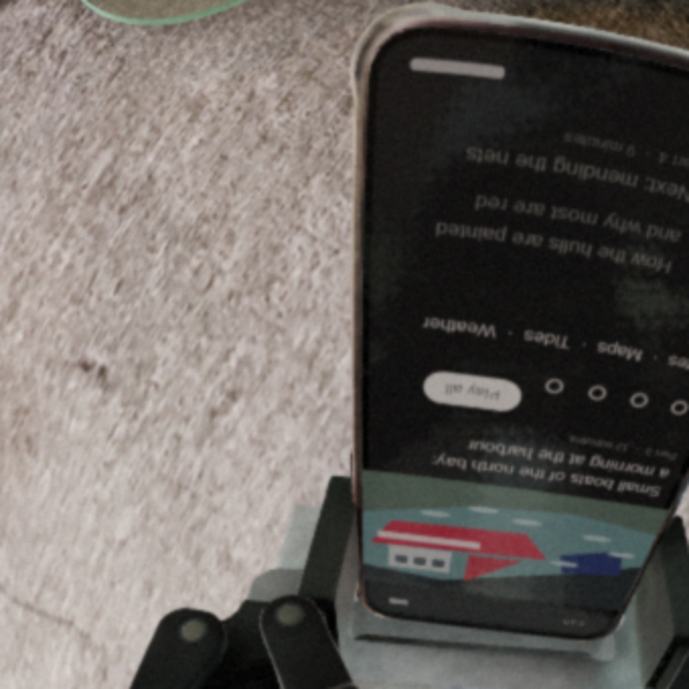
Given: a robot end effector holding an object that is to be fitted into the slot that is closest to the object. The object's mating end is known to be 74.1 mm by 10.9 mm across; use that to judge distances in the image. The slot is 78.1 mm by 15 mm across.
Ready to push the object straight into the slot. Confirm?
No. Twist the object 2.6° counterclockwise, as seen from its rear end. Then push it straight in.
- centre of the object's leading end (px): (485,619)
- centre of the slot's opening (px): (484,629)
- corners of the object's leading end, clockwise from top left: (379,592), (590,617), (591,645), (374,620)
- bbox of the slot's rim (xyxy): [344, 596, 617, 660]
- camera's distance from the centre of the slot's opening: 18.9 cm
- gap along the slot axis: 4.1 mm
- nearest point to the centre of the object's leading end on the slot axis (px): (486,621)
